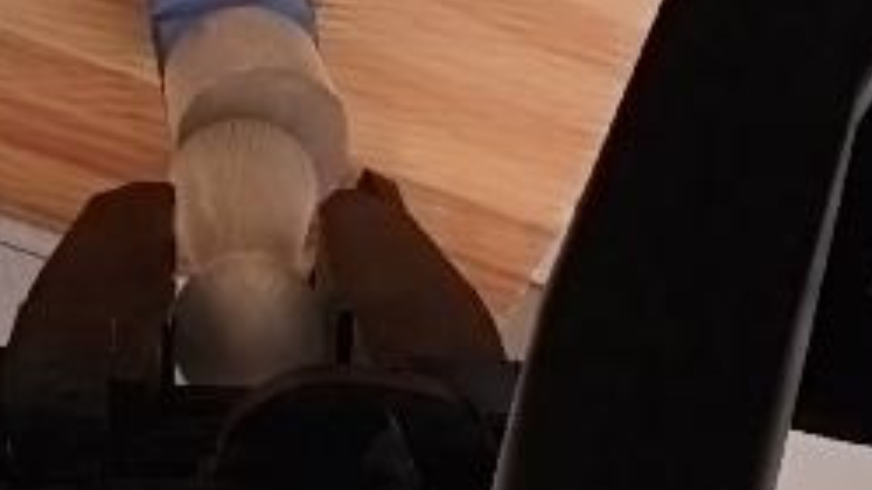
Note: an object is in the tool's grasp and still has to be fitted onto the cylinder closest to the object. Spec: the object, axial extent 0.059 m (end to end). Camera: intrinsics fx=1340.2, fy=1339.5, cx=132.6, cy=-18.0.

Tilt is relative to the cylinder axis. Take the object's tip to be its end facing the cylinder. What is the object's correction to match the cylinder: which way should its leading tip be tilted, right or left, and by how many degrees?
Left, 4 degrees
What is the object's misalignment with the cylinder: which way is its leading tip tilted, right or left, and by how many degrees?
Right, 4 degrees
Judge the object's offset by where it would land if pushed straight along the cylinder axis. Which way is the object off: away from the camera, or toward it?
away
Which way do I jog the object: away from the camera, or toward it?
toward
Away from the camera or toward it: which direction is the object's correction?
Toward the camera.
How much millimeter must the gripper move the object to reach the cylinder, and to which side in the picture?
5.1 mm to the right
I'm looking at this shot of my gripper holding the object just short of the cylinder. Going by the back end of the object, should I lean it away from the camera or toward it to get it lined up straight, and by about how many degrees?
Away from the camera, 7°
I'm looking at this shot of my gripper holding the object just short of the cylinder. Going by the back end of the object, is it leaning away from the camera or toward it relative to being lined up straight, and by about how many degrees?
Toward the camera, 7°
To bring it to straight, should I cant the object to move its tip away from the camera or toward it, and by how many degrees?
Tip toward the camera, 7°
